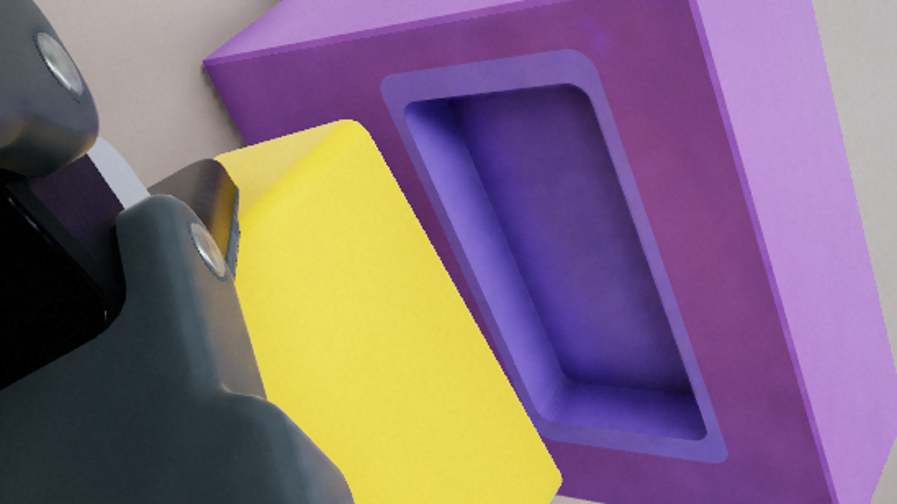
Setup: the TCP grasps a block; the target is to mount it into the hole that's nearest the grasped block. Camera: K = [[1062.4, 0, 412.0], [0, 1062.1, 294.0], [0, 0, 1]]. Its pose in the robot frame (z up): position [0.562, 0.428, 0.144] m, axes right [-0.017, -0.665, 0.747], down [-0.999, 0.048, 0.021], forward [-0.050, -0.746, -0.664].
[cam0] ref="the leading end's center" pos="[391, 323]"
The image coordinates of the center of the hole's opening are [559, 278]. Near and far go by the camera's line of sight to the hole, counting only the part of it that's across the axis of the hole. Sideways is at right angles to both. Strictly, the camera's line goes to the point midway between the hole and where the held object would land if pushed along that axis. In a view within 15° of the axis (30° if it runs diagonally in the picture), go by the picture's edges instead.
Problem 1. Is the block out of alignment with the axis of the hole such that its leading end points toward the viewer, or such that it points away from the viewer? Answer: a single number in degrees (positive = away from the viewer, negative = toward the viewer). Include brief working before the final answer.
Leading end at [391, 323]
20 mm back along its center line: [311, 418]
If it were straight, that would be at [308, 420]
The difference has a component of 2.7 px toward the viewer
At about 3.53 px/mm, that's 2.7 / 3.53 = 0.8 mm
Its back end leans asin(0.8 / 20) = 2° that way, so its leading end points away from the viewer
Final answer: 2
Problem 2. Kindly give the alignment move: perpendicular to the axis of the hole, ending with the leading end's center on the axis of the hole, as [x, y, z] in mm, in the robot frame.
[-7.3, -5.1, 12.5]
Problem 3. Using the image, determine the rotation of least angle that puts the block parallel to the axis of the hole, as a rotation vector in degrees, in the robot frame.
[-2, -1, 1]
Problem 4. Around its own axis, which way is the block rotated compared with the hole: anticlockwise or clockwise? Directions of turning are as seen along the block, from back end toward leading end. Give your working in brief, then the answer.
Across its leading end, its midline runs from [278, 136] to [487, 482]
Matched to the hole, that would run from [297, 132] to [469, 480]
So it's rolled about 6° anticlockwise
Final answer: anticlockwise
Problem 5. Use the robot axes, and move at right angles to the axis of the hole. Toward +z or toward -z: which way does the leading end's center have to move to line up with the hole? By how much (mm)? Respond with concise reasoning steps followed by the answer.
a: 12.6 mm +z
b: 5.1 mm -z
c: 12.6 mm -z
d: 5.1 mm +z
Move to the right ≈ 14.8 mm, along [-0.64, -0.45, 0.63]
Move away from the viewer ≈ -4.2 mm, along [-0.51, -0.36, -0.78]
z: 14.8 × 0.63 + -4.2 × -0.78 = 12.6 mm
Final answer: a
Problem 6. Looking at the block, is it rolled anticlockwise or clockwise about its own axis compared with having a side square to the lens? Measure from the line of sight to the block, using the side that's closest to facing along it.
clockwise
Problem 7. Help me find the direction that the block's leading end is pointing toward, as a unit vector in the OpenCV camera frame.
[0.51, -0.60, 0.61]
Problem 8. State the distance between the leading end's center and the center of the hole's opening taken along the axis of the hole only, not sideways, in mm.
22.5
